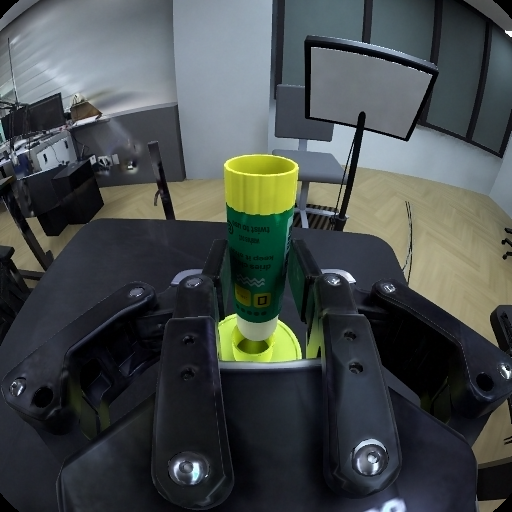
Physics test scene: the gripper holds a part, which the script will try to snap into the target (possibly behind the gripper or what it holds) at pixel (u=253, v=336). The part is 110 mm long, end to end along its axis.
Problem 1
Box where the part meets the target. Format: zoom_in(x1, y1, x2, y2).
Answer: zoom_in(160, 210, 370, 420)
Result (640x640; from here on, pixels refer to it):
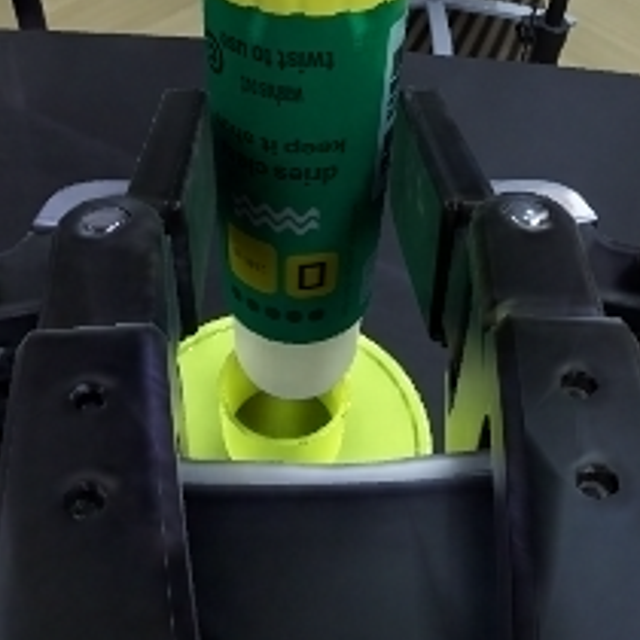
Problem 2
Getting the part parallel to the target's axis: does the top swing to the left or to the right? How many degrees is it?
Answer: 0°
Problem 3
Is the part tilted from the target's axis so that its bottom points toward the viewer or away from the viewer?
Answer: Toward
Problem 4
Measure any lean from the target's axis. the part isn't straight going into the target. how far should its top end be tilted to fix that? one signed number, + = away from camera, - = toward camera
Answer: -5°
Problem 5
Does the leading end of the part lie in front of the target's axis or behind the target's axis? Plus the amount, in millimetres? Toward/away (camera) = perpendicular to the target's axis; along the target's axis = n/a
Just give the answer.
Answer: Behind, 4.9 mm
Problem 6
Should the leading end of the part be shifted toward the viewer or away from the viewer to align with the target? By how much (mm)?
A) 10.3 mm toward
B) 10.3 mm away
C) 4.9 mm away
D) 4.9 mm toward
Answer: D
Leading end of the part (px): (295, 354)
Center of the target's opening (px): (284, 385)
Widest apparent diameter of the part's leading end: 110 px
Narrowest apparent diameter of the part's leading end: 89 px
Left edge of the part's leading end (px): (240, 352)
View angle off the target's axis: 28°
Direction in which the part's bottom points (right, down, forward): [-0.01, 0.78, 0.63]
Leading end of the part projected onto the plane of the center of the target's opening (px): (295, 367)
